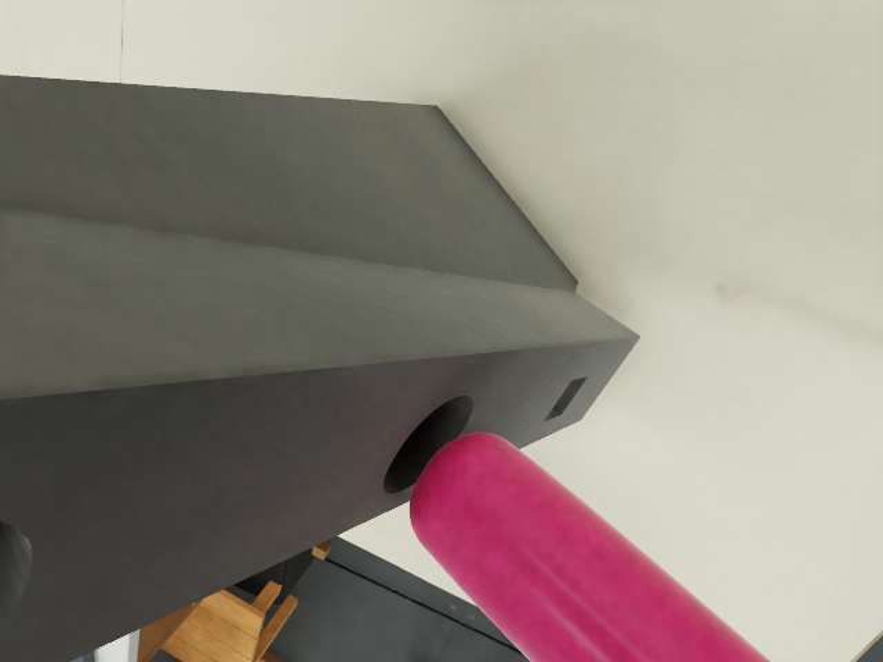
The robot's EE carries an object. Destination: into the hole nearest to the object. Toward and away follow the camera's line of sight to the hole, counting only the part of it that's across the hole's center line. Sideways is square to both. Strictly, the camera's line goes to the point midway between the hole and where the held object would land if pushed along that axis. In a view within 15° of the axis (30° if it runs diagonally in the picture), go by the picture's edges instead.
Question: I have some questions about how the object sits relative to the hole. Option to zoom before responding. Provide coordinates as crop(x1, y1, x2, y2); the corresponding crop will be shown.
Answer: crop(290, 182, 770, 662)
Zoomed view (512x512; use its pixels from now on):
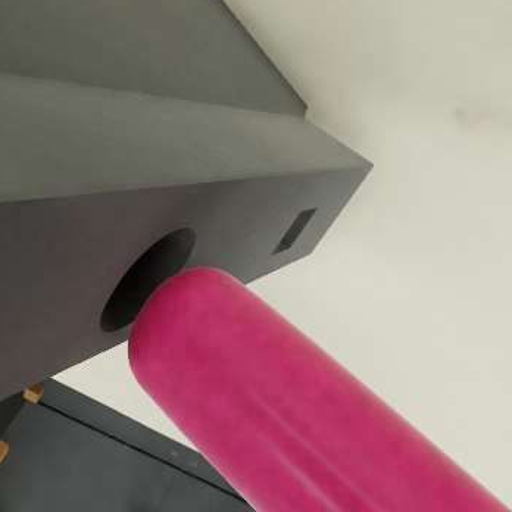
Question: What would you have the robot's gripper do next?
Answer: Shift the object 1.7 mm up in the image and 5.3 mm farther from the camera. Then push it straight in.
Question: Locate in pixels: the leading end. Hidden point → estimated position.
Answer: [153, 298]
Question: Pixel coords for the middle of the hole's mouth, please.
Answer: [149, 280]
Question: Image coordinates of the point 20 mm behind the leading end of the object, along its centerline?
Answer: [252, 391]
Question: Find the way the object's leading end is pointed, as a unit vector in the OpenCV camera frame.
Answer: [-0.71, -0.56, 0.42]
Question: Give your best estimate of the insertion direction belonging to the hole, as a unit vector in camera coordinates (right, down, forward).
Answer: [-0.70, -0.57, 0.43]
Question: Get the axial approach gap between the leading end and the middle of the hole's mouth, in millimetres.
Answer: 4.2
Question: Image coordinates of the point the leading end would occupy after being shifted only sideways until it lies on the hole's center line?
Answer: [167, 297]
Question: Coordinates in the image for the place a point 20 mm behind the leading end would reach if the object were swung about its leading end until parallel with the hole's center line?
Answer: [250, 392]
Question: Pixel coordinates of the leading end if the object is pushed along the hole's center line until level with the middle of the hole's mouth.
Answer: [135, 280]
